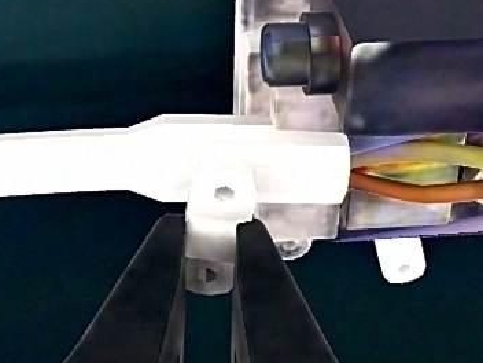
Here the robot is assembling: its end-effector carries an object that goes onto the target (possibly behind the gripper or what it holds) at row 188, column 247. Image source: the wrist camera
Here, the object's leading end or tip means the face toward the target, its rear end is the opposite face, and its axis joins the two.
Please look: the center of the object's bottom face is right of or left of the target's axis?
left
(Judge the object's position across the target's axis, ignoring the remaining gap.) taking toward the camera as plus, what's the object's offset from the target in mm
+2.5 mm
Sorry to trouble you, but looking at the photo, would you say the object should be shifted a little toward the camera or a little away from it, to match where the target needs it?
away
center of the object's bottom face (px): [216, 218]
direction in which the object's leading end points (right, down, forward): [0.04, -0.52, 0.85]
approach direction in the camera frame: [-0.07, -0.51, 0.86]
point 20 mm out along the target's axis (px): [267, 309]
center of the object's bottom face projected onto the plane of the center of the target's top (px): [211, 179]
